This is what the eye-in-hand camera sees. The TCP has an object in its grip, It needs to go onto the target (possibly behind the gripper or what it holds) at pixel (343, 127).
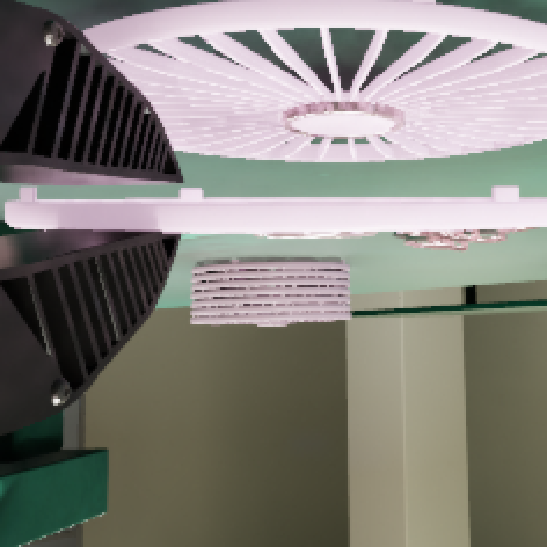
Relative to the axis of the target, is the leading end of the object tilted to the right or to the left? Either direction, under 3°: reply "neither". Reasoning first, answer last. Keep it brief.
Leading end at (315, 187)
10 mm back along its center line: (316, 226)
If it were straight, that would be at (316, 226)
The difference has a component of 0.4 px to the left
At about 3.98 px/mm, that's 0.4 / 3.98 = 0.1 mm
Its tail end leans asin(0.1 / 10) = 1° that way, so its leading end points to the right
Final answer: neither
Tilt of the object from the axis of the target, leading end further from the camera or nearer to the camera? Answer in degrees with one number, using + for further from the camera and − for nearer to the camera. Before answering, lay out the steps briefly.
If it were straight, the object would be seen about 81° from end-on
It's seen about 90° from end-on
Its tail end leans 90 - 81 = 9° further from the camera, so its leading end points nearer to the camera
Final answer: -9
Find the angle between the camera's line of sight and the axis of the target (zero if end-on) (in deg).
78
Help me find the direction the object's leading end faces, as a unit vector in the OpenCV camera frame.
[0.00, -1.00, -0.01]
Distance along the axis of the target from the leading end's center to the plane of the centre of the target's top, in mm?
15.4 mm
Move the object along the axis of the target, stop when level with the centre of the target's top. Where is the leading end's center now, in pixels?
(315, 129)
